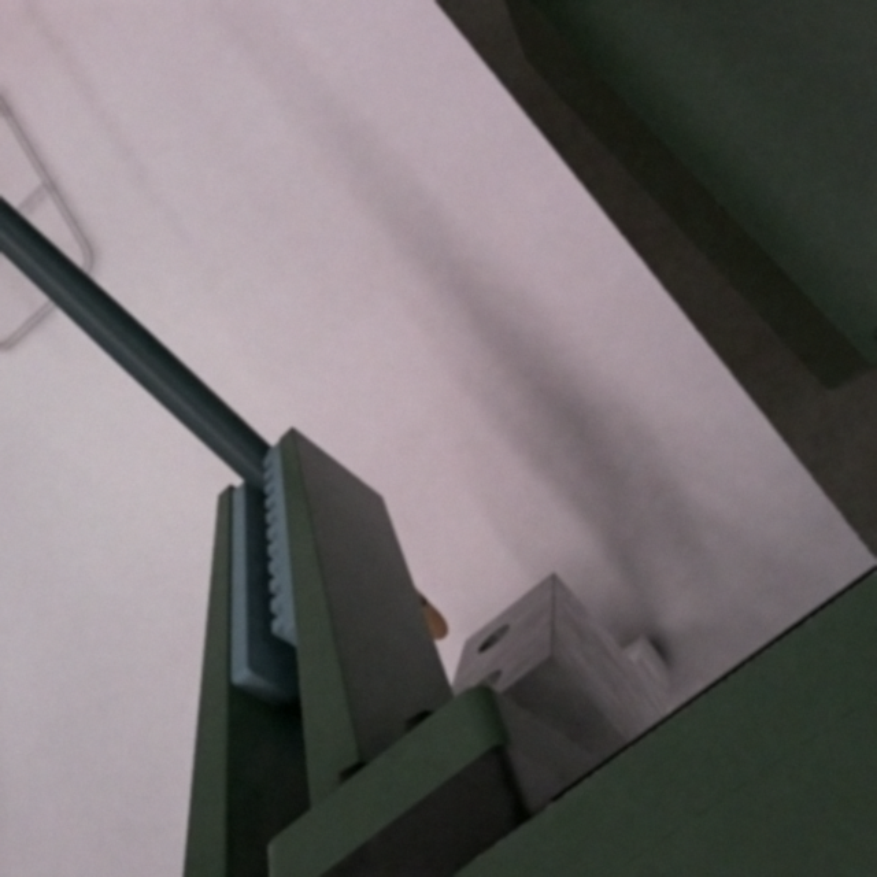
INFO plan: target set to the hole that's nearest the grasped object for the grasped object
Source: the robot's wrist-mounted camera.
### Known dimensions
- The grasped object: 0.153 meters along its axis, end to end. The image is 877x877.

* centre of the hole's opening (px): [483, 686]
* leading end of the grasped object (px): [444, 637]
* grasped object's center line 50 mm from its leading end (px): [259, 464]
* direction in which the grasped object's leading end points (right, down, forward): [0.67, 0.69, 0.26]
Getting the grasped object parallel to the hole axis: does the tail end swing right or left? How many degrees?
right, 5 deg
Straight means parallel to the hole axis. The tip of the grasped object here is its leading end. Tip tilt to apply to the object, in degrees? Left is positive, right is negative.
+5°
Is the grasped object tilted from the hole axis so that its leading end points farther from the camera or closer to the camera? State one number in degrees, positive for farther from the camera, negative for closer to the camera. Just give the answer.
14
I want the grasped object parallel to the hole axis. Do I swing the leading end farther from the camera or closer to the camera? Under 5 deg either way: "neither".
closer
